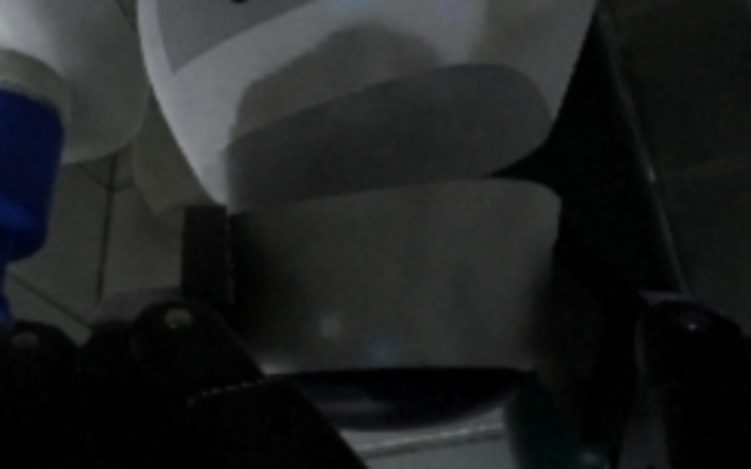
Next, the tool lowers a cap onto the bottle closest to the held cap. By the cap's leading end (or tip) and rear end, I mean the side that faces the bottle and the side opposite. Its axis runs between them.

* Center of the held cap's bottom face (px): (368, 218)
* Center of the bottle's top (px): (366, 155)
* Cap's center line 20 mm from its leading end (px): (374, 338)
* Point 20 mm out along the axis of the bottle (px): (373, 255)
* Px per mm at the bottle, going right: 6.0
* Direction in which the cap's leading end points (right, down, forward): [0.01, -0.97, 0.26]
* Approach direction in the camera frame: [0.06, -0.82, 0.57]
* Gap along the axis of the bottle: 11.2 mm
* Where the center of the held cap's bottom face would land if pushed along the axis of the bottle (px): (365, 164)

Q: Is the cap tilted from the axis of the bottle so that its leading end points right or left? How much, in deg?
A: 1 deg right

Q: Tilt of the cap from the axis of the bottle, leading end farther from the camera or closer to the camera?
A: Closer

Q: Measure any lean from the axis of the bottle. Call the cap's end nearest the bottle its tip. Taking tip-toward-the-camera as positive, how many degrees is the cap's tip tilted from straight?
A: 20 degrees

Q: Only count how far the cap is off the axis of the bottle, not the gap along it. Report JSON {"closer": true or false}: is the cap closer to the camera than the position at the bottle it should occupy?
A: {"closer": false}

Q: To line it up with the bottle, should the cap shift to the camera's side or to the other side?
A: the camera's side
